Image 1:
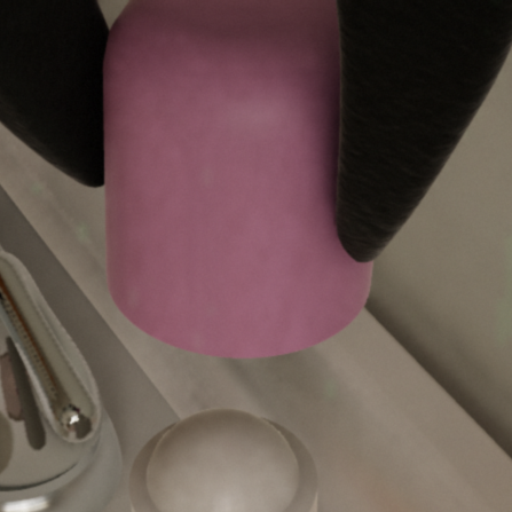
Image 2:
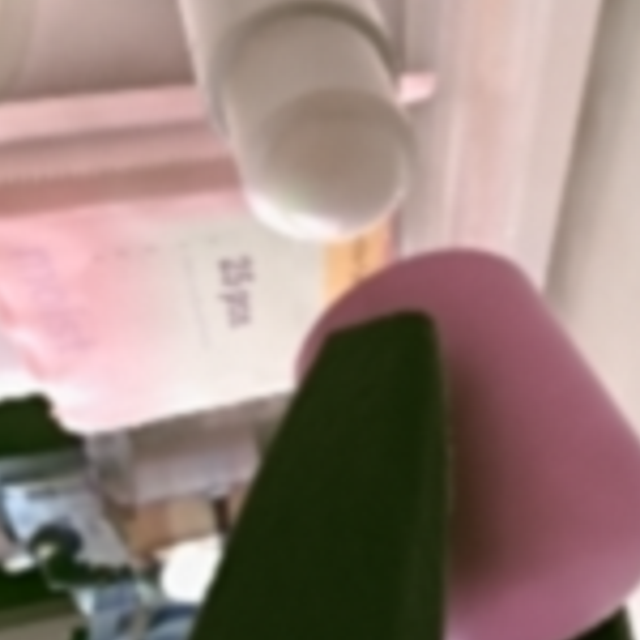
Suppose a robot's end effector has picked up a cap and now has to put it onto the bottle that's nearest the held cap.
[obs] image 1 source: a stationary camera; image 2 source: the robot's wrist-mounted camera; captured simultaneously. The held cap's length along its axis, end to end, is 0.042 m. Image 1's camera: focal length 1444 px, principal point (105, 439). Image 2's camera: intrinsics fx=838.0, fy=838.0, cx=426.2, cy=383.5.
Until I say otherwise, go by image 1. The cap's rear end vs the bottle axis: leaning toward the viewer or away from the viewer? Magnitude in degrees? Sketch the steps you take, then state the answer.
Leading end at (237, 275)
30 mm back along its center line: (247, 82)
If it were straight, that would be at (231, 93)
The difference has a component of 11.7 px away from the viewer
At about 4.66 px/mm, that's 11.7 / 4.66 = 2.5 mm
Its rear end leans asin(2.5 / 30) = 5° that way, so its leading end points toward the viewer
=> away, 5°

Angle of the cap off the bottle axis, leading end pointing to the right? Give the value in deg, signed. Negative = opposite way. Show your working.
Leading end at (237, 275)
30 mm back along its center line: (247, 82)
If it were straight, that would be at (231, 93)
The difference has a component of 16.9 px to the right
At about 8.05 px/mm, that's 16.9 / 8.05 = 2.1 mm
Its rear end leans asin(2.1 / 30) = 4° that way, so its leading end points to the left
=> -4

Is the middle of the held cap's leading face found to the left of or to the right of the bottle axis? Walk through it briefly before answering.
Leading end at (237, 275), bottle at (220, 433)
Gap along the axis ≈ 31.5 mm
Pushed straight on, it lands at (243, 426)
Its miss has a component of 23.0 px to the right
Scale that way ≈ 6.45 px/mm
Offset = 23.0 / 6.45 = 3.6 mm
=> right

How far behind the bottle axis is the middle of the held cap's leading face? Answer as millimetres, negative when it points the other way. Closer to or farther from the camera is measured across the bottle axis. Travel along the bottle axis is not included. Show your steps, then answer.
Image 1: leading end at (237, 275), bottle at (220, 433)
Image 2: leading end at (420, 353), bottle at (346, 211)
Let g be the gap along the axis, d the offset away from image 1's camera, and s the offset to the right in image 1
s ≈ 3.6 mm
In image 1 it looks 21.9 mm out along the axis: 0.67 g + 0.74 d - 0.01 s = 21.9
In image 2 it looks 21.5 mm out along the axis: 0.65 g - 0.58 d + 0.5 s = 21.5
Solving: g = 31.4 mm, d = 1.2 mm
=> 1.2

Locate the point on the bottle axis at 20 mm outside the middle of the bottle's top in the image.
(215, 340)

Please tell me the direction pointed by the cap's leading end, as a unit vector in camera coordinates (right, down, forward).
[0.02, 0.73, 0.68]

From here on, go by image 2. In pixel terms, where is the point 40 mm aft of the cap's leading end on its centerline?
(552, 599)

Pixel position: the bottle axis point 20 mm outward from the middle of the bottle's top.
(375, 297)

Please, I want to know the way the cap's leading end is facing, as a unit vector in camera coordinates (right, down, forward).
[-0.37, -0.70, 0.61]

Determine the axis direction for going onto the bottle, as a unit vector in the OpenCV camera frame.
[-0.27, -0.75, 0.60]

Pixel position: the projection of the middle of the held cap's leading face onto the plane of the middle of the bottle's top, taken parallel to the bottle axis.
(368, 212)

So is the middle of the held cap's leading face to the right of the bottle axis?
yes

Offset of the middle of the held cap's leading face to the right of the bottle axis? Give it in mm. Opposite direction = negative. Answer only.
3.4
